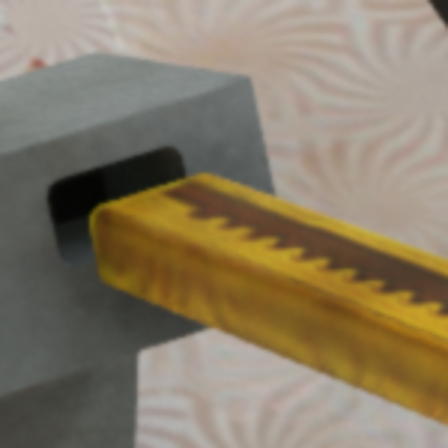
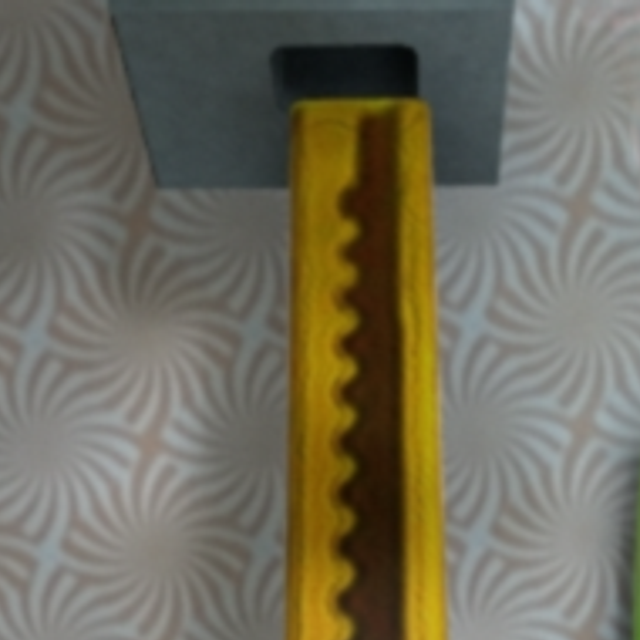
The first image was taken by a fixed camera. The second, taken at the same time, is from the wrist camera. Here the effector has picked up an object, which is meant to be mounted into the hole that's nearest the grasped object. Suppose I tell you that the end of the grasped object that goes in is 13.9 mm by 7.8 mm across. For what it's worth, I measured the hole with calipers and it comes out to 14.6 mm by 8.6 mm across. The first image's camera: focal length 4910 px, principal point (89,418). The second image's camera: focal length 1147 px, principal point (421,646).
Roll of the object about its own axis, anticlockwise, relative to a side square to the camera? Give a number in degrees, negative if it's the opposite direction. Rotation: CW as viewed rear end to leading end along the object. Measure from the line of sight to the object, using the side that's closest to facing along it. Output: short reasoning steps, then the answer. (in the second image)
Across its leading end, its midline runs from (292,122) to (429,120)
Square to the camera, that would run from (292,120) to (429,122)
So it's rolled about 2° anticlockwise
So: 2
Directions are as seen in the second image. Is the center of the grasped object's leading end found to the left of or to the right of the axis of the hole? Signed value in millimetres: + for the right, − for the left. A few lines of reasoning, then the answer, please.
Leading end at (361,121), hole at (345,82)
Gap along the axis ≈ 3.0 mm
Pushed straight in, it lands at (361,99)
Its miss has a component of 15.8 px to the right
Scale that way ≈ 9.88 px/mm
Offset = 15.8 / 9.88 = 1.6 mm
So: 1.6
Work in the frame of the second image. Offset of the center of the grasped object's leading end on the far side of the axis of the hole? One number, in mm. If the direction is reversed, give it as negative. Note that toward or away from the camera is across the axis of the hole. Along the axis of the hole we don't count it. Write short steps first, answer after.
The second image: leading end at (361,121), hole at (345,82)
The first image: leading end at (153,226), hole at (121,206)
Let g be the gap along the axis, d the offset away from the second image's camera, and s the offset to the right in the second image
s ≈ 1.6 mm
In the second image it looks 3.5 mm out along the axis: 0.65 g + 0.76 d - 0.01 s = 3.5
In the first image it looks 1.2 mm across the axis (down is positive): 0.91 d - 0.41 s = 1.2
Solving: g = 3.0 mm, d = 2.0 mm
So: 2.0
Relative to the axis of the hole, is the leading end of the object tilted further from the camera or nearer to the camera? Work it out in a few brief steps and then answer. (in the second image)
Leading end at (361,121)
50 mm back along its center line: (365,582)
If it were straight, that would be at (360,562)
The difference has a component of 21.8 px further from the camera
At about 5.23 px/mm, that's 21.8 / 5.23 = 4.2 mm
Its rear end leans asin(4.2 / 50) = 5° that way, so its leading end points nearer to the camera
So: Nearer
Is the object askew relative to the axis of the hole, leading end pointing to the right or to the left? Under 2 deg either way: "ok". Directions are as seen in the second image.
ok
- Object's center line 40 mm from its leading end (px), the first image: (363,308)
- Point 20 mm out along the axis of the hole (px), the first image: (216,227)
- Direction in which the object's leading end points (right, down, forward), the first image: [-0.45, -0.21, 0.87]
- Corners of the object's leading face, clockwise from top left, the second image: (288,92), (430,90), (429,148), (296,150)
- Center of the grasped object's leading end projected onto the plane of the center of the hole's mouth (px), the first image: (139,223)
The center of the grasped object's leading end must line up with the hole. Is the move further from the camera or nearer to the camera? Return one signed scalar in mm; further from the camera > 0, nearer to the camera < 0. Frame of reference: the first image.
-2.3
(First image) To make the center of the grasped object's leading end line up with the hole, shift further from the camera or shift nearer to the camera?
Nearer
